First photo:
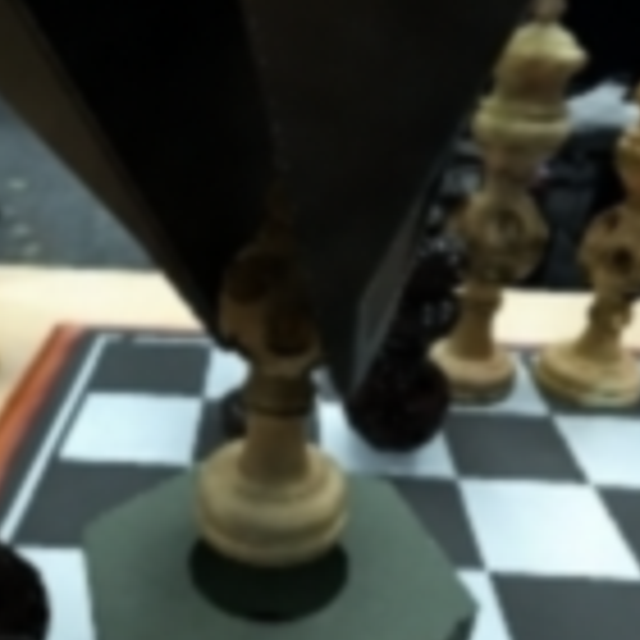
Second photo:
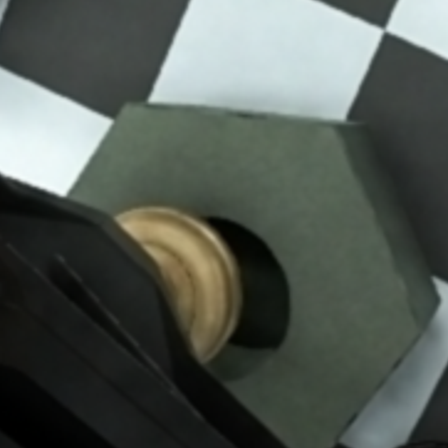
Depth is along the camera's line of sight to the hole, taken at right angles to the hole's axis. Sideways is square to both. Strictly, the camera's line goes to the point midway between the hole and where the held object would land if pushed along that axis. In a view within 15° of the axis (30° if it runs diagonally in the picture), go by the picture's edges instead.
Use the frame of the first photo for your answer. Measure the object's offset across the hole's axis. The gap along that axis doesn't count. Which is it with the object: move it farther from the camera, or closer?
Move it closer to the camera, 6.8 mm.

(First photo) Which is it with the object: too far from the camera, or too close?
Too far from the camera, 6.8 mm.
